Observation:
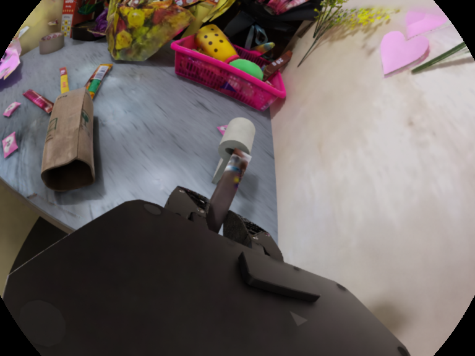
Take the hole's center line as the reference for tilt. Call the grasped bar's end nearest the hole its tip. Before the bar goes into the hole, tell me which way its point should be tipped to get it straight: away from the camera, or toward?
Away
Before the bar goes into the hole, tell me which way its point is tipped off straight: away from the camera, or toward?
Toward
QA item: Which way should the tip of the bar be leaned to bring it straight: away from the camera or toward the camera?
The tip should be leaned 11.5° away from the camera.
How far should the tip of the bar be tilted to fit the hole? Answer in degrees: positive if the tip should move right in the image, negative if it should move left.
-7.6°
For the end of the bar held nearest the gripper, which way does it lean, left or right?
left
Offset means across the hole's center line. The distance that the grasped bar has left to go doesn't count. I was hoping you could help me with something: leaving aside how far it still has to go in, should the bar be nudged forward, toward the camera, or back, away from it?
back
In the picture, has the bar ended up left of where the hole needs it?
No
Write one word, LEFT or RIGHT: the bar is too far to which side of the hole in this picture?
RIGHT
